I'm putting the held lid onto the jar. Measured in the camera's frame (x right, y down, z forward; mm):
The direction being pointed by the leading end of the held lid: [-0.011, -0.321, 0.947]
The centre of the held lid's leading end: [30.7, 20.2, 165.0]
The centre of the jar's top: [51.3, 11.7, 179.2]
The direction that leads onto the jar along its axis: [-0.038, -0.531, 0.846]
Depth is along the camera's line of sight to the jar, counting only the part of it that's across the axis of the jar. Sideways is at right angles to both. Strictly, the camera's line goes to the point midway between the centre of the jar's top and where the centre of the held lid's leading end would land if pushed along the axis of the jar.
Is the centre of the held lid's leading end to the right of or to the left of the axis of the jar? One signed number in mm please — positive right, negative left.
-19.3
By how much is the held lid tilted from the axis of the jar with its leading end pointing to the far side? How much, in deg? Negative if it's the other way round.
13
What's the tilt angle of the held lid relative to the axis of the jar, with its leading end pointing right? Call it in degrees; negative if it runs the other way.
-4
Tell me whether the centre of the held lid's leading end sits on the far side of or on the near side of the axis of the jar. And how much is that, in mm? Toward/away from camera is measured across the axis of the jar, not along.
Near side, 8.8 mm
